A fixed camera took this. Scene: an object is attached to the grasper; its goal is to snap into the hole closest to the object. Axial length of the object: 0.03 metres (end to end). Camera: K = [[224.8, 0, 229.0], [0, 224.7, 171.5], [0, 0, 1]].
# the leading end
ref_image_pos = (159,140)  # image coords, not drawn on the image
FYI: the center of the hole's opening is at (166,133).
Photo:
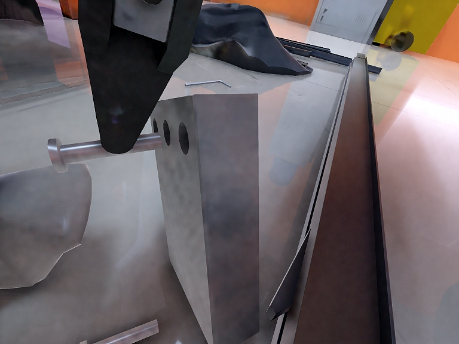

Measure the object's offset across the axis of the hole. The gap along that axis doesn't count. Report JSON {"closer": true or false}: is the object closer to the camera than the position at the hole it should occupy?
{"closer": true}

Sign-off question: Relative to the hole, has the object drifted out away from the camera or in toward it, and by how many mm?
In toward the camera, 6.8 mm

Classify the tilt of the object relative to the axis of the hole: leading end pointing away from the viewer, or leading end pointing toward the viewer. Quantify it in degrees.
1° toward

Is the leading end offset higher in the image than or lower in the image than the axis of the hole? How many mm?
2.4 mm lower

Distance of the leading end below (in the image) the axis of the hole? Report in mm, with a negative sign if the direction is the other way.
2.4

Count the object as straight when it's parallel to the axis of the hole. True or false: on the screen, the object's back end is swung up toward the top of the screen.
False

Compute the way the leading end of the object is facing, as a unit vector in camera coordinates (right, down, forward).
[0.88, -0.21, 0.42]

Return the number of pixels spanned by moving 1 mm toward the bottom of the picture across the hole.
2.7

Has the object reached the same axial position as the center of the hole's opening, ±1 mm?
no

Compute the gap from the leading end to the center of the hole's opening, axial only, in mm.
4.2

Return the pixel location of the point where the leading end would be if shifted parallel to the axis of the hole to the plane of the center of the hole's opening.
(172,139)

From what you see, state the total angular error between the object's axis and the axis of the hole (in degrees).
3
